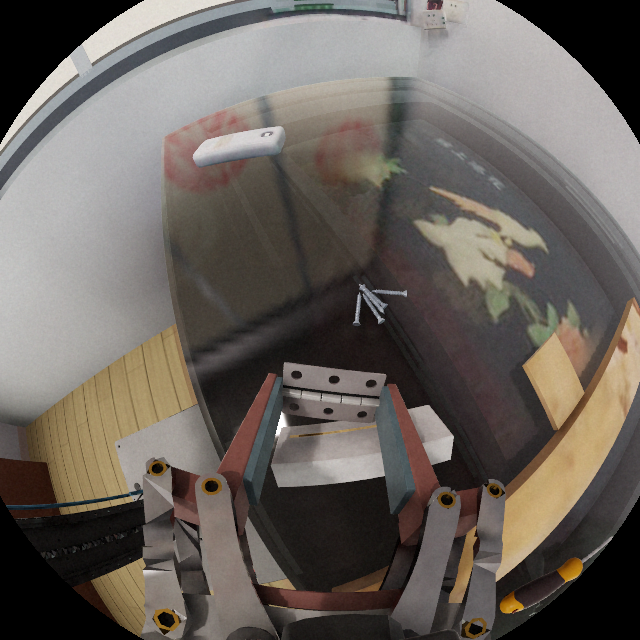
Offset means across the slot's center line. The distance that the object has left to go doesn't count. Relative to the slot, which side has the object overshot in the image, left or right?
Left
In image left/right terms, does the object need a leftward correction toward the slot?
No
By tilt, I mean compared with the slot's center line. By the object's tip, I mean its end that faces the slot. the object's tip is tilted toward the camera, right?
no
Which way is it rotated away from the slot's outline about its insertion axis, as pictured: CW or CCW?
CW
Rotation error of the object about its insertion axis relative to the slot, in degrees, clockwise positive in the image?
+3
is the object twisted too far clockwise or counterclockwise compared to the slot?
clockwise
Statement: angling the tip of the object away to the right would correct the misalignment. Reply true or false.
true
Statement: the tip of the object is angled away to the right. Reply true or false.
false
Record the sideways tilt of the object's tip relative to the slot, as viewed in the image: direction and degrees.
Left, 14°
